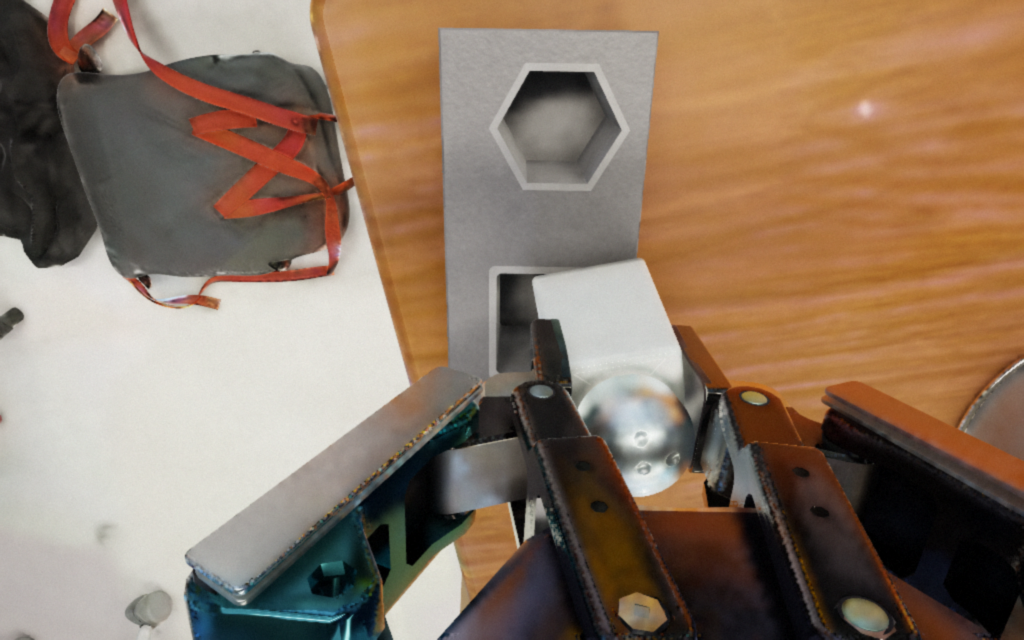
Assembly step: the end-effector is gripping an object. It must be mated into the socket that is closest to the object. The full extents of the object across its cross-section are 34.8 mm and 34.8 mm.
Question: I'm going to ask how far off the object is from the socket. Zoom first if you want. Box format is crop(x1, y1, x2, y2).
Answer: crop(410, 210, 770, 570)
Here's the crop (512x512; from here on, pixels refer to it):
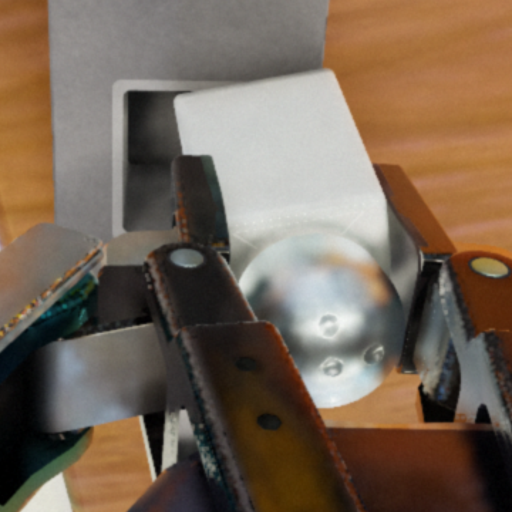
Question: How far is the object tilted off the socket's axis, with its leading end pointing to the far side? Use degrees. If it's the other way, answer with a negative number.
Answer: 1
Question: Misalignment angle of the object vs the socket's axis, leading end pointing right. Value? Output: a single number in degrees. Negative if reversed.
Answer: -1
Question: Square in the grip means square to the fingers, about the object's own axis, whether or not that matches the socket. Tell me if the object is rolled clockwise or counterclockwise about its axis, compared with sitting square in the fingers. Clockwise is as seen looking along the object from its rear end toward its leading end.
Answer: Counterclockwise
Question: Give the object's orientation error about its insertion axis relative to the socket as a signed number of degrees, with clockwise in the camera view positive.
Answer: -11°
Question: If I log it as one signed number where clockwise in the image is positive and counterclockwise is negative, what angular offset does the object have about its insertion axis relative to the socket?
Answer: -11°
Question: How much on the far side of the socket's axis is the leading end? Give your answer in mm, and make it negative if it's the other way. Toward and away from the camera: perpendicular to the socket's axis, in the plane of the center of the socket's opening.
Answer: -1.3
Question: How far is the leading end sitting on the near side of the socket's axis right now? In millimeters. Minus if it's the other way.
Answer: 1.3
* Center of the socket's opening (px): [200, 165]
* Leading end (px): [262, 152]
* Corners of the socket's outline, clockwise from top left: [123, 90], [284, 92], [273, 234], [122, 232]
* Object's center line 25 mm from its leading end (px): [278, 201]
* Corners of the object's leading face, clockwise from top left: [172, 93], [332, 65], [348, 208], [198, 233]
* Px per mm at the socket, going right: 4.4
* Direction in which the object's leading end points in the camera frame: [-0.01, -0.39, 0.92]
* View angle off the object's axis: 24°
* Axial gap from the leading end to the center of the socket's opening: 2.4 mm
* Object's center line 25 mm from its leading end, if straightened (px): [276, 203]
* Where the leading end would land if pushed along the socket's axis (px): [261, 148]
